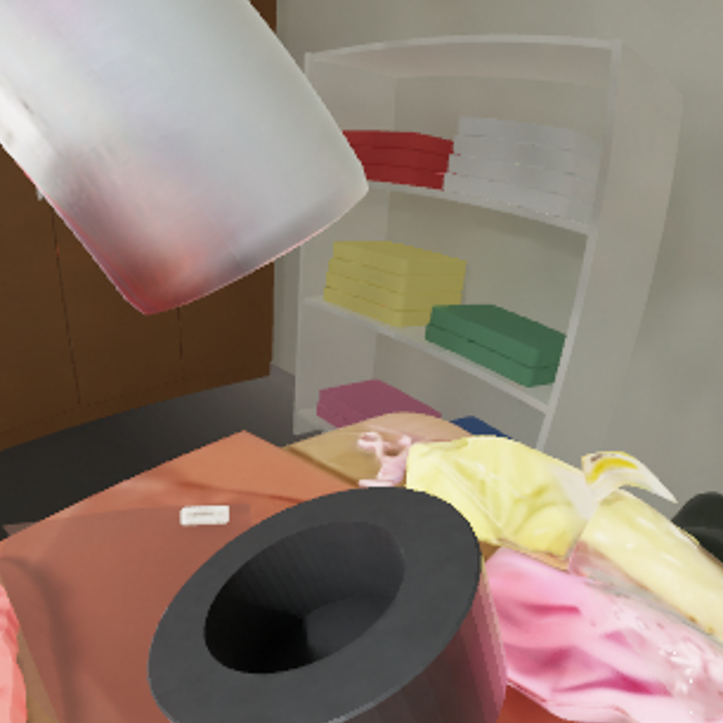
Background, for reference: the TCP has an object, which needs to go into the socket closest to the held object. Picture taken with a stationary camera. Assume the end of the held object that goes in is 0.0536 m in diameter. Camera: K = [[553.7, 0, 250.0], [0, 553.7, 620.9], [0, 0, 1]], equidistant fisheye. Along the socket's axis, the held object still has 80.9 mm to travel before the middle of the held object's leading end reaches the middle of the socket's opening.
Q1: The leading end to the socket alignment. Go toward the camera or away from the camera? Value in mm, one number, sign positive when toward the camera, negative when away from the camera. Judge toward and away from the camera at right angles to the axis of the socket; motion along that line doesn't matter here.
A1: -3
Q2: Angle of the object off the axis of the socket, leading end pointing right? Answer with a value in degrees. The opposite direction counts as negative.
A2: 5
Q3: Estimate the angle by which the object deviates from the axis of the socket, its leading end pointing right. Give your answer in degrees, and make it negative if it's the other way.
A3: 5
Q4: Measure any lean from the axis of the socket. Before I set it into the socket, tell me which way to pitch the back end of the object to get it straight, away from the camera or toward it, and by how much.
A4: Away from the camera by 8°
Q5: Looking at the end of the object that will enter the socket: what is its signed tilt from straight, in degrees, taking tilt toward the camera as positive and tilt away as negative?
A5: -8°
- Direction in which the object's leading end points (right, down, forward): [0.52, 0.56, 0.64]
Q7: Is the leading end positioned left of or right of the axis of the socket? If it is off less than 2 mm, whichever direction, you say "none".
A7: Right
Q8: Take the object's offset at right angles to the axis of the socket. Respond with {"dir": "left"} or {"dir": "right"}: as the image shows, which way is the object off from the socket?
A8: {"dir": "right"}
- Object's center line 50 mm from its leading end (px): (111, 56)
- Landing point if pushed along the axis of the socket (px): (395, 552)
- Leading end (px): (254, 248)
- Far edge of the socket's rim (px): (283, 538)
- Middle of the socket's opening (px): (299, 588)
